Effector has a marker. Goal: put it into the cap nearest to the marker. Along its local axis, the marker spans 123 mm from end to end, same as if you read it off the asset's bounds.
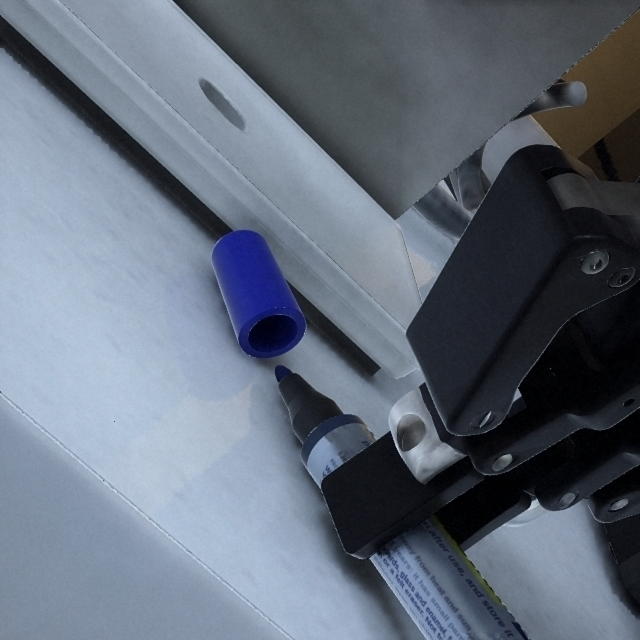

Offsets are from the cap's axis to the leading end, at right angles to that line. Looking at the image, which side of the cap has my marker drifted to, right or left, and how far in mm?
Left, 2 mm

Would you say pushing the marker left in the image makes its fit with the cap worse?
Yes

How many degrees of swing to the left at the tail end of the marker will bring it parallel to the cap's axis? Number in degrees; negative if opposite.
11

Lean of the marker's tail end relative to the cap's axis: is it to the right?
yes

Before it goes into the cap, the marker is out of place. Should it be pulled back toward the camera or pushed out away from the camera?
Pulled back
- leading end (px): (277, 366)
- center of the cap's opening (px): (272, 333)
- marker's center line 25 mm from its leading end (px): (322, 427)
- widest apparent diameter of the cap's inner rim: 52 px
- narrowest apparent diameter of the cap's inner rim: 35 px
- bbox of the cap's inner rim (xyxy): [248, 314, 297, 352]
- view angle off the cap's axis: 47 deg
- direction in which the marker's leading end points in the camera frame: [-0.48, -0.60, 0.65]
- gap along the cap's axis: 4 mm
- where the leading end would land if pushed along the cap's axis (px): (272, 355)
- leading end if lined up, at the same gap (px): (277, 344)
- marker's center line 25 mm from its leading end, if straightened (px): (305, 435)
